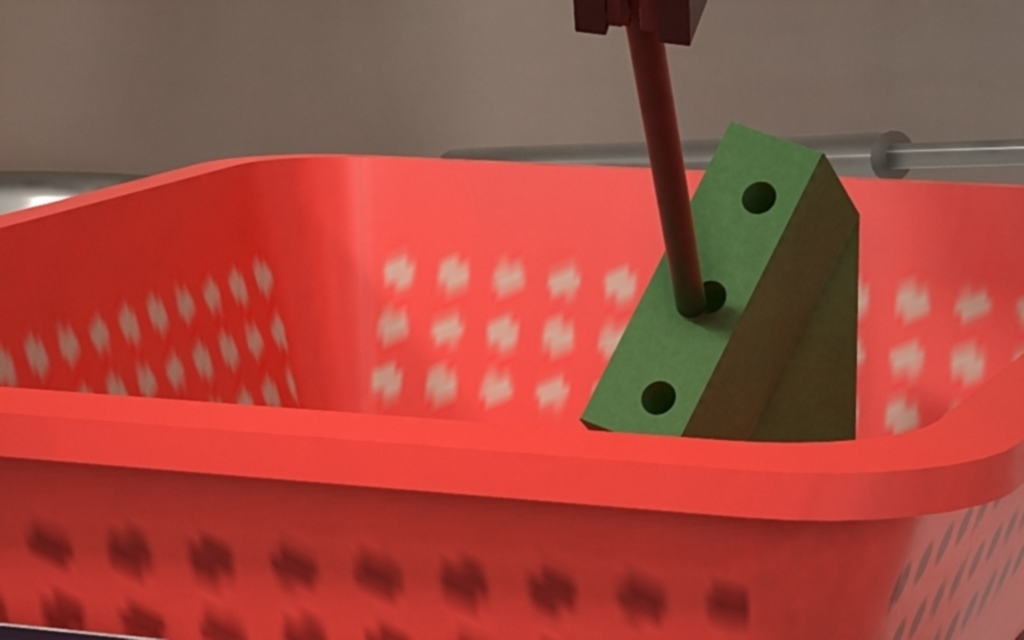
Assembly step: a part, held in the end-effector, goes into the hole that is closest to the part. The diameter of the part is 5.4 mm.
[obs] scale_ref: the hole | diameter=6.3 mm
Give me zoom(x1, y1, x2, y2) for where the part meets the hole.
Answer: zoom(620, 220, 740, 340)
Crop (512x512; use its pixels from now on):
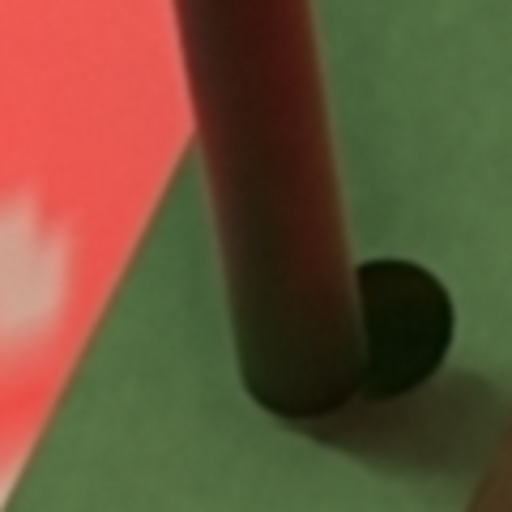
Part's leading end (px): [303, 362]
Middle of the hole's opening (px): [380, 329]
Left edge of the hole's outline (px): [306, 339]
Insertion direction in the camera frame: [0.32, 0.37, 0.87]
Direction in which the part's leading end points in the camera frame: [0.12, 0.41, 0.90]
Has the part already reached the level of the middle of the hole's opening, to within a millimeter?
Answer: Yes
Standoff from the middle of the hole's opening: 0.7 mm
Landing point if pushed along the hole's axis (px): [307, 369]
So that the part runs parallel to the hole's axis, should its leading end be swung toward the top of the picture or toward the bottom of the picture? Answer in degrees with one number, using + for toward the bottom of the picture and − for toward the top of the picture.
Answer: -1
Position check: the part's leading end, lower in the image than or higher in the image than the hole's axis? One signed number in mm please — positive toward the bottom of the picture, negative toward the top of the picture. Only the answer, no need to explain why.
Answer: +1.3
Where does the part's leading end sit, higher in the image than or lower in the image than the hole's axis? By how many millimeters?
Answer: Lower, 1.3 mm
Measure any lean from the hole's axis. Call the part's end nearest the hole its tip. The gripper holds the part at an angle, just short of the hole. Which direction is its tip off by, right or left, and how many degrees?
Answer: Left, 12 degrees
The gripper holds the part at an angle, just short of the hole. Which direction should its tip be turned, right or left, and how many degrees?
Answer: Right, 12 degrees
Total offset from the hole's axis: 3.4 mm
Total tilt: 12°
